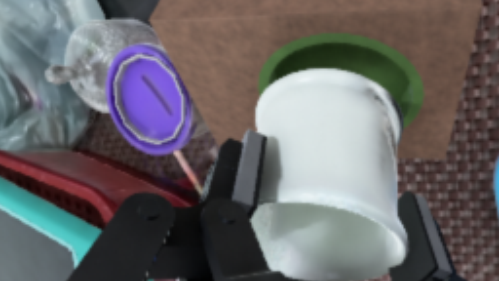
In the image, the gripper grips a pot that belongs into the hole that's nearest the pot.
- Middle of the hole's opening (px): [338, 98]
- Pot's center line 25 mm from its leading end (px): [322, 167]
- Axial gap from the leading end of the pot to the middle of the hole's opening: 0.0151 m
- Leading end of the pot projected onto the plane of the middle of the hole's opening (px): [331, 96]
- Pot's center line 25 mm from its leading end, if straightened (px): [322, 169]

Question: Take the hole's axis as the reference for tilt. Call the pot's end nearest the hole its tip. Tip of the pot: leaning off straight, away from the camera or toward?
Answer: Away
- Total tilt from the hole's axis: 4°
